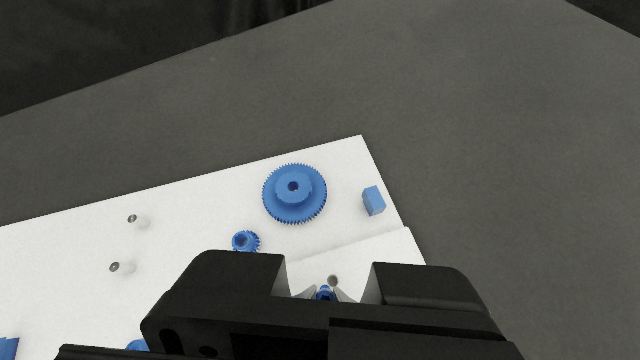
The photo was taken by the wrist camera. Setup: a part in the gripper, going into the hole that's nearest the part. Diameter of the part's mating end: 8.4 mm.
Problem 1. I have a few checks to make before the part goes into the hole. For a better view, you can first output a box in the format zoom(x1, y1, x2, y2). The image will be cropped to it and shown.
zoom(280, 240, 380, 340)
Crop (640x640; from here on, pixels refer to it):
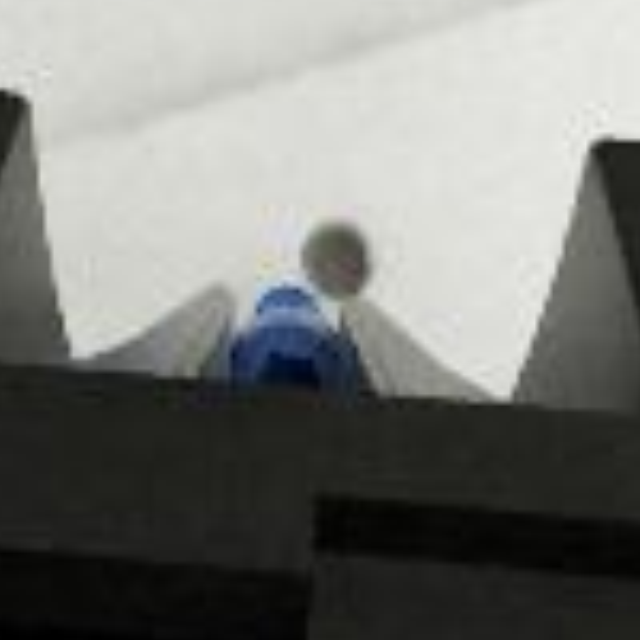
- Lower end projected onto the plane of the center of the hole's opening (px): (287, 321)
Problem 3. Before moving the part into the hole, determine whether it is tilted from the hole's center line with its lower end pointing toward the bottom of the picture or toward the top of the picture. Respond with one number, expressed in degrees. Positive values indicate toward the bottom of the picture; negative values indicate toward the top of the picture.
-12
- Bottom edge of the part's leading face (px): (287, 359)
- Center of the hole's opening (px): (338, 259)
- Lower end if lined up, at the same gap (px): (339, 257)
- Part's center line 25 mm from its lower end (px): (282, 378)
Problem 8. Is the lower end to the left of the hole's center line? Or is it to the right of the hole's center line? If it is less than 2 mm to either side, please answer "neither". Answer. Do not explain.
Left
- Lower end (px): (287, 320)
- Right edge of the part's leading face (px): (322, 321)
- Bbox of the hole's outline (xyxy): [302, 219, 375, 299]
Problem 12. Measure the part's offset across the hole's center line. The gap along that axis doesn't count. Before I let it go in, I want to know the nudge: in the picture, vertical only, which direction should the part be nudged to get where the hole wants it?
Up
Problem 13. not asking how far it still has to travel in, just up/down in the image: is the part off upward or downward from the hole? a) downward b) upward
a
